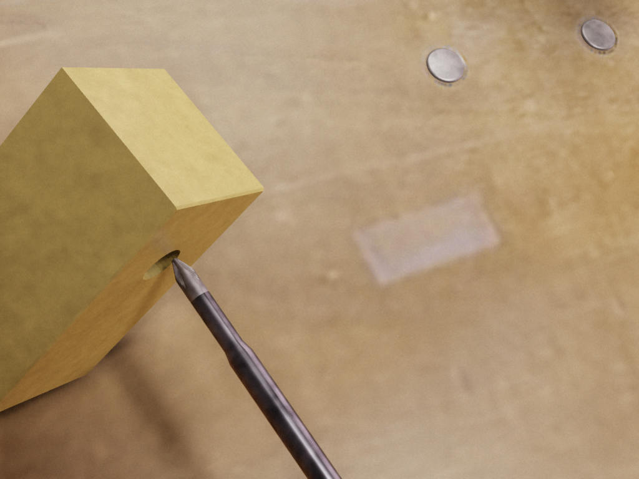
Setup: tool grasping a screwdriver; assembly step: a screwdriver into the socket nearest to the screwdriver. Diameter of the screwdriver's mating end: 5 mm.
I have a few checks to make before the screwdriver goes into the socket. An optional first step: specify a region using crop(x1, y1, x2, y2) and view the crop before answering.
crop(120, 230, 270, 380)
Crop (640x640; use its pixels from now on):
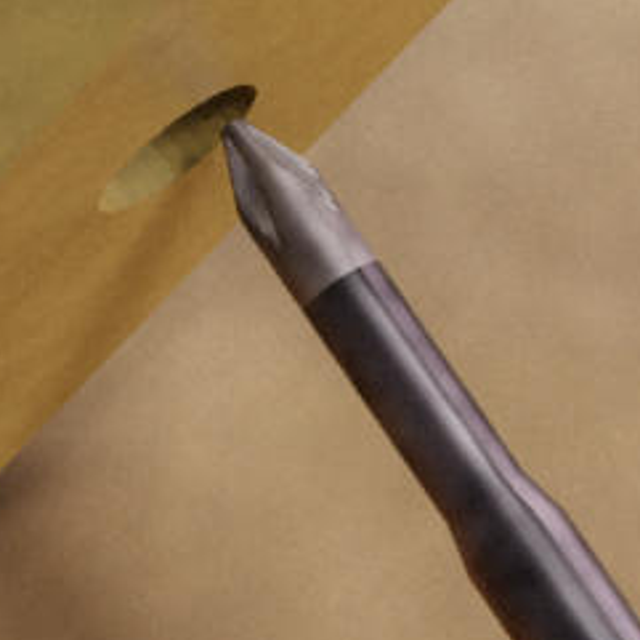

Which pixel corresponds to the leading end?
(231, 125)

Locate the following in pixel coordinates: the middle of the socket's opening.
(178, 148)

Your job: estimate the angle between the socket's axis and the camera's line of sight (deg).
76

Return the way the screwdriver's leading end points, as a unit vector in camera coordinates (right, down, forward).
[-0.58, -0.79, 0.19]

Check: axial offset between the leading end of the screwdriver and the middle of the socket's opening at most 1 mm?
Yes

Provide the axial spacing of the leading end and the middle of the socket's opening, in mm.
0.8

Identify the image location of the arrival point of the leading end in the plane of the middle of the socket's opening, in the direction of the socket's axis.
(222, 115)

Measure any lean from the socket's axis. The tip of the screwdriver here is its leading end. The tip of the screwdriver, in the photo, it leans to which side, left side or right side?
right

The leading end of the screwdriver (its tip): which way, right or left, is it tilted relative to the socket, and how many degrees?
Right, 4°

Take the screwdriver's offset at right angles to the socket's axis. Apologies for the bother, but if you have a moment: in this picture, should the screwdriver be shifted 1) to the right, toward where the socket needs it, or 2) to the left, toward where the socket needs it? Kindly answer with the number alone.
2

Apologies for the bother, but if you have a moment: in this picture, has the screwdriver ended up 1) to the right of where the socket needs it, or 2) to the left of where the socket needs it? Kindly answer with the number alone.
1

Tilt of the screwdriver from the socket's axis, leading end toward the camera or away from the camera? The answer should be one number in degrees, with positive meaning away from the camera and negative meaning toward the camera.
1
